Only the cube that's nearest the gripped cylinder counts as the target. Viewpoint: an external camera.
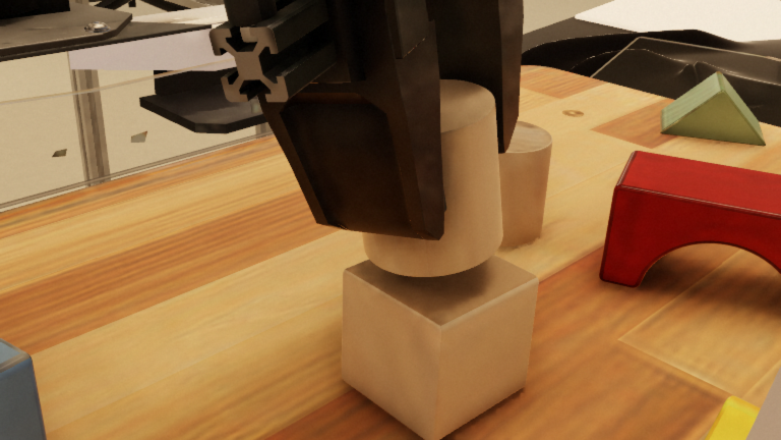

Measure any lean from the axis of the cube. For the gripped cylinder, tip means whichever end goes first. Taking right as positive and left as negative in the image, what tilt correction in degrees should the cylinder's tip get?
-8°
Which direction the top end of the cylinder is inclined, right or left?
It is inclined to the left.
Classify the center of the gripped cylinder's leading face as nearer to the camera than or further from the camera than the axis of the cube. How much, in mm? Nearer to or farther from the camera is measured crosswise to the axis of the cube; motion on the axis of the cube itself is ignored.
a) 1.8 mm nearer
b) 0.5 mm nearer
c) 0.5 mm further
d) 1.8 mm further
d
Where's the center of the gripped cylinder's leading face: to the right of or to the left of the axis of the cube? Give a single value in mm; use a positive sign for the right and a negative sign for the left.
-2.0
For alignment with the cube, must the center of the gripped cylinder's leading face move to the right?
yes
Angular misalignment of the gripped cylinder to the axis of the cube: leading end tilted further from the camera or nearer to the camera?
further
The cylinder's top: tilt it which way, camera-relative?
Away from the camera.
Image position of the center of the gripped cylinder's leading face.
(433, 239)
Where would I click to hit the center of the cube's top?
(440, 271)
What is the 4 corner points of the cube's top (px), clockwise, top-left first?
(340, 267), (440, 226), (541, 275), (441, 327)
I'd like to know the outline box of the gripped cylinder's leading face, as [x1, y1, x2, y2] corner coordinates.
[364, 205, 503, 277]
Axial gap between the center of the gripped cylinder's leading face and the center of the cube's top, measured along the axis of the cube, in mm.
6.5 mm
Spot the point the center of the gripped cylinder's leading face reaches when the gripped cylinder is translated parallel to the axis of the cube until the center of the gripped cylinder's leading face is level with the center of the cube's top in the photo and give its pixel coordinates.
(431, 266)
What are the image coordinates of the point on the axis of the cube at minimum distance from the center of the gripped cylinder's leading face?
(442, 243)
